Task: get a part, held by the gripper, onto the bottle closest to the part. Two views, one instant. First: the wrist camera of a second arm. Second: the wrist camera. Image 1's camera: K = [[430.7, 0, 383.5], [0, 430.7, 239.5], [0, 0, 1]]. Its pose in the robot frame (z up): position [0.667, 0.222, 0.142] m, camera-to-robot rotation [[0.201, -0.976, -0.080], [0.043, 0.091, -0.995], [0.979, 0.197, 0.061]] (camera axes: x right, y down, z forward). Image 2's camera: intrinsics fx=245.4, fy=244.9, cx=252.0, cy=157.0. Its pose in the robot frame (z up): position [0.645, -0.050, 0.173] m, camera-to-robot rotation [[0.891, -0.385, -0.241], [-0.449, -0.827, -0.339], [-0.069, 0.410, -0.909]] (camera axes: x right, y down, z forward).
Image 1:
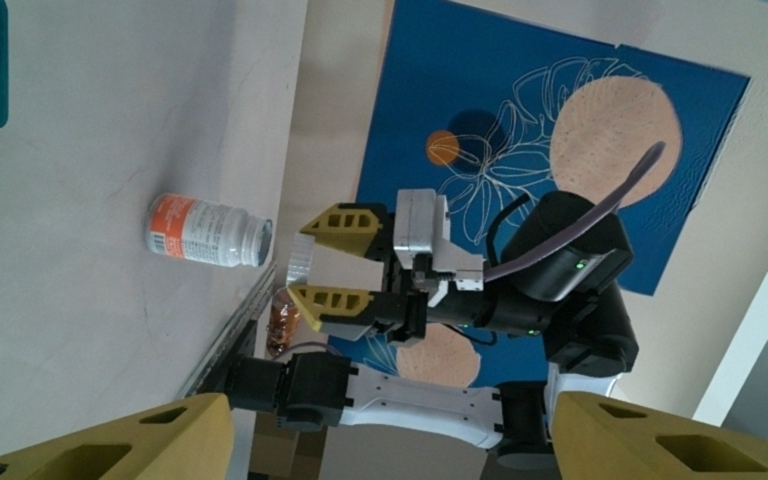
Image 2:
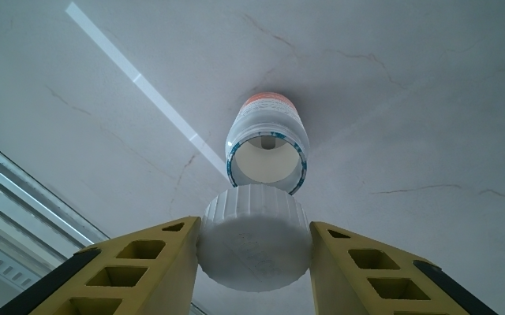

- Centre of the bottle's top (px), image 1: (265, 242)
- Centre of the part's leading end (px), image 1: (290, 259)
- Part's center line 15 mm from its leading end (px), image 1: (310, 263)
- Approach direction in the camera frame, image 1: [-0.98, -0.20, -0.06]
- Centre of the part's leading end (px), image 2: (254, 226)
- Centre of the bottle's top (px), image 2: (266, 170)
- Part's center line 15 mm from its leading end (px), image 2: (254, 257)
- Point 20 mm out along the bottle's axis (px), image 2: (265, 195)
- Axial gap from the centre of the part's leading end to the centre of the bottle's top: 18 mm
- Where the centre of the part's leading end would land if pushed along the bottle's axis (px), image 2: (257, 200)
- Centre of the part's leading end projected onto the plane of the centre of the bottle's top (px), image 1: (267, 255)
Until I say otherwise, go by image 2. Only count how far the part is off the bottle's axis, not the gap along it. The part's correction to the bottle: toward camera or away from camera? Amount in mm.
Toward camera, 16 mm.
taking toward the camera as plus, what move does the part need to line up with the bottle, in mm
+16 mm
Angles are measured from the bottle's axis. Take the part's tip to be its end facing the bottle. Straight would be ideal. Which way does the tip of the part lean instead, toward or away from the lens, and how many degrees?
Toward the lens, 5°
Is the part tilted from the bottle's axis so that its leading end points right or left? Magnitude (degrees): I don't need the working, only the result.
Left, 4 deg
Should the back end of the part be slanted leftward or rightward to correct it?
It should be slanted leftward.
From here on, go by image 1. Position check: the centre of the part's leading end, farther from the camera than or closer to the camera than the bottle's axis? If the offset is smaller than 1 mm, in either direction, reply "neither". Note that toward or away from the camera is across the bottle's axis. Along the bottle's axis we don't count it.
Farther
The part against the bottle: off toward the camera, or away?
away
